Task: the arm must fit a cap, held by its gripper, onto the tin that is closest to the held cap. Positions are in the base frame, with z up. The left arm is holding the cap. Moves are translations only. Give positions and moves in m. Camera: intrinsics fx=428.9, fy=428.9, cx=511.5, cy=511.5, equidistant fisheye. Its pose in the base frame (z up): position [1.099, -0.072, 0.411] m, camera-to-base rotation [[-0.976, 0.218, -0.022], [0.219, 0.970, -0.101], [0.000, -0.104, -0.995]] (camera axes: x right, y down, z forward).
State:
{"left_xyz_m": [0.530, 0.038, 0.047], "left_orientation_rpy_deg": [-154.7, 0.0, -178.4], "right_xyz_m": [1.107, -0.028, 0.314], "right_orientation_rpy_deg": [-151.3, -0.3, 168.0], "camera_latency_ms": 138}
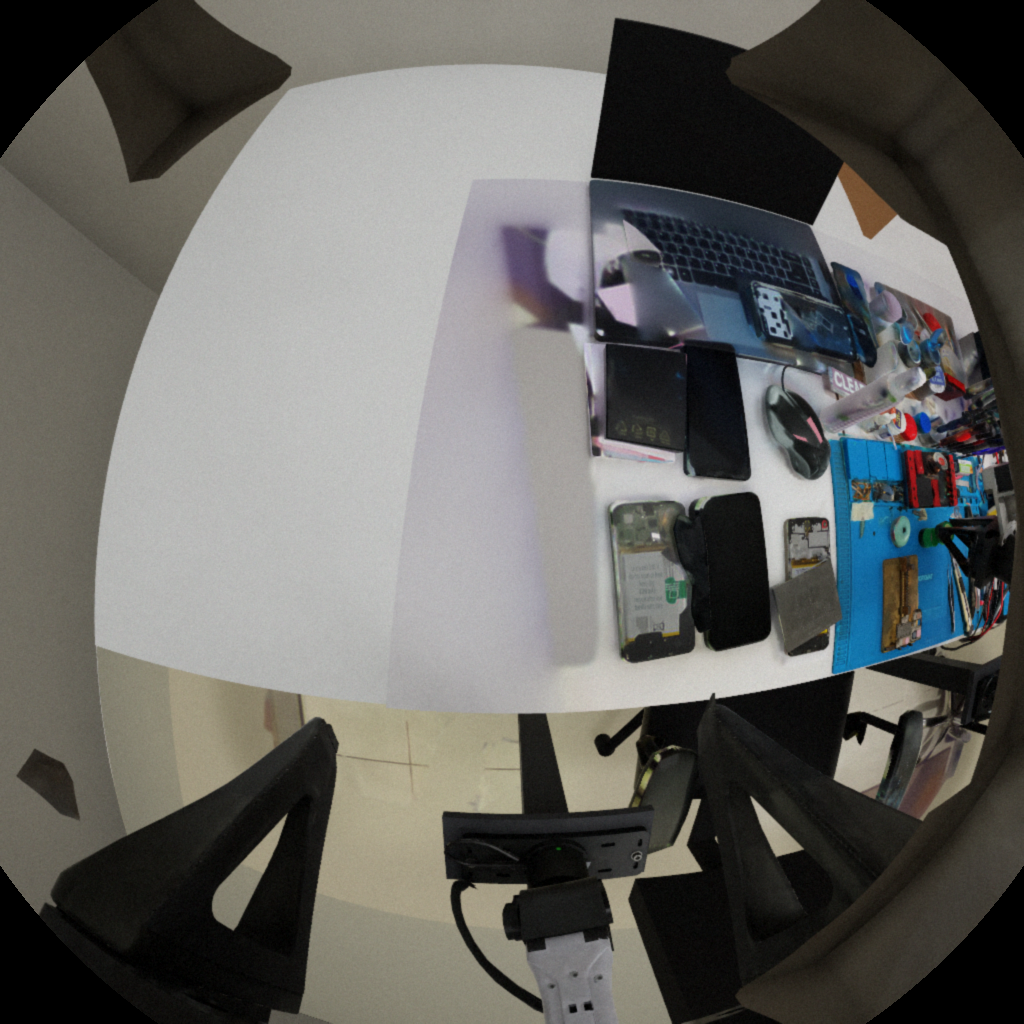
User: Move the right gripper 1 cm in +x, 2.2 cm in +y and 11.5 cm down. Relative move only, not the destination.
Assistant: [0.010, 0.022, -0.115]
